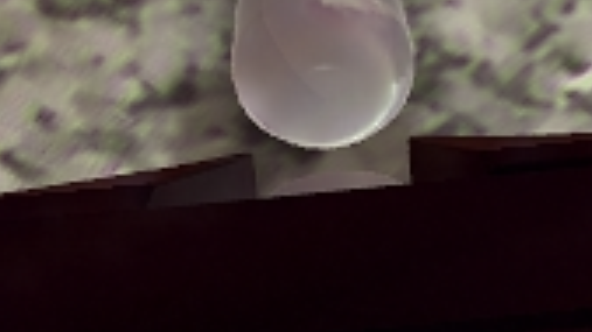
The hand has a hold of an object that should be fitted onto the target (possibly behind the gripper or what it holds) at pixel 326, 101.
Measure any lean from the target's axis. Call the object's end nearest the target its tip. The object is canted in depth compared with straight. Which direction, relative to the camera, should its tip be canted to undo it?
Away from the camera
